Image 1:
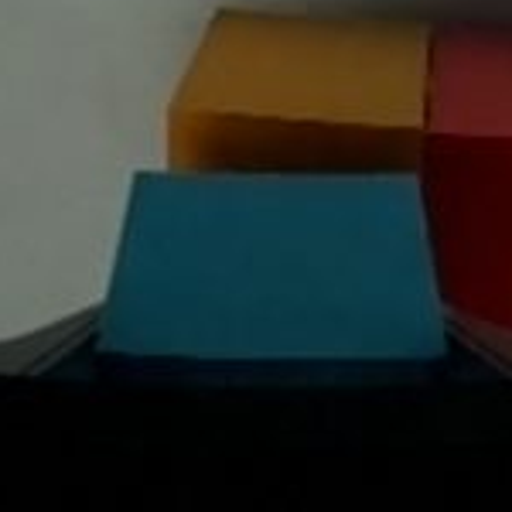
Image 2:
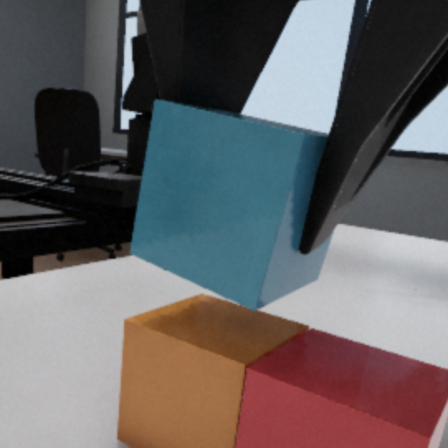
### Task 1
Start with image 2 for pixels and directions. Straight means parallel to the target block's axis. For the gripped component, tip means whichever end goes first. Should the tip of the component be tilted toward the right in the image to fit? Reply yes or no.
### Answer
yes

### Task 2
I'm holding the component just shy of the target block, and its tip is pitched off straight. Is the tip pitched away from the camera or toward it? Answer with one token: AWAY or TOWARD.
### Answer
AWAY

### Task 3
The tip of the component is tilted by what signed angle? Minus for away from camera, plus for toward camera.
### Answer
-5.0°
